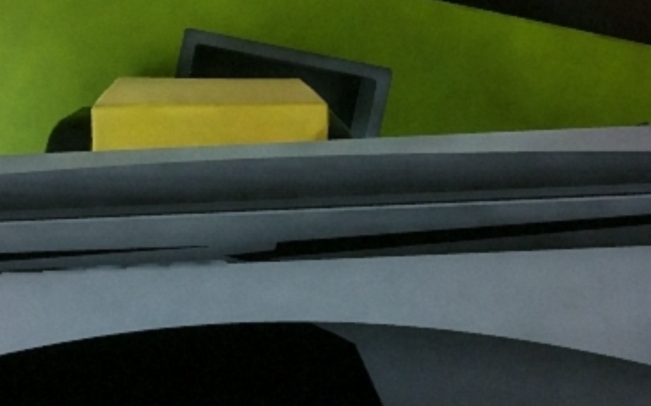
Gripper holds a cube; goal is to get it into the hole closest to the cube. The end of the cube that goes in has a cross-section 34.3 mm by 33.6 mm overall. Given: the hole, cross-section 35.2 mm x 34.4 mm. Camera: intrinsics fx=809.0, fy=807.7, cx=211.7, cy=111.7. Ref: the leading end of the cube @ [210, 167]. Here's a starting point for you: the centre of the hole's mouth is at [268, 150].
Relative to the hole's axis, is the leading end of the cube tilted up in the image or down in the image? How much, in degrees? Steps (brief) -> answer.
Leading end at [210, 167]
10 mm back along its center line: [211, 180]
If it were straight, that would be at [210, 181]
The difference has a component of 1.0 px up in the image
At about 5.63 px/mm, that's 1.0 / 5.63 = 0.2 mm
Its back end leans asin(0.2 / 10) = 1° that way, so its leading end points down in the image
Answer: Down, 1°
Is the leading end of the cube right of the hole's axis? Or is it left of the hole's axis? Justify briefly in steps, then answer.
Leading end at [210, 167], hole at [268, 150]
Gap along the axis ≈ 3.3 mm
Pushed straight in, it lands at [210, 162]
Its miss has a component of 57.8 px left
Scale that way ≈ 5.32 px/mm
Offset = 57.8 / 5.32 = 10.9 mm
Answer: Left
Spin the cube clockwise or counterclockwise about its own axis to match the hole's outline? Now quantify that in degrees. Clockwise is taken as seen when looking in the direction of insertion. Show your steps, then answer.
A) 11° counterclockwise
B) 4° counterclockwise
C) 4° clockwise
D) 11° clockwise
Across its leading end, its midline runs from [117, 166] to [303, 167]
Matched to the hole, that would run from [119, 148] to [301, 185]
So it's rolled about 11° counterclockwise
Answer: D
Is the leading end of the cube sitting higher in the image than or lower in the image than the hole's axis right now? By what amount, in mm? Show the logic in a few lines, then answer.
Leading end at [210, 167], hole at [268, 150]
Gap along the axis ≈ 3.3 mm
Pushed straight in, it lands at [210, 162]
Its miss has a component of 12.1 px down in the image
Scale that way ≈ 5.18 px/mm
Offset = 12.1 / 5.18 = 2.3 mm
Answer: Lower, 2.3 mm
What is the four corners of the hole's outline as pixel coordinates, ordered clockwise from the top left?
[196, 41], [382, 80], [339, 254], [159, 218]
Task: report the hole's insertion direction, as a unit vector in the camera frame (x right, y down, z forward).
[0.00, -0.17, 0.98]
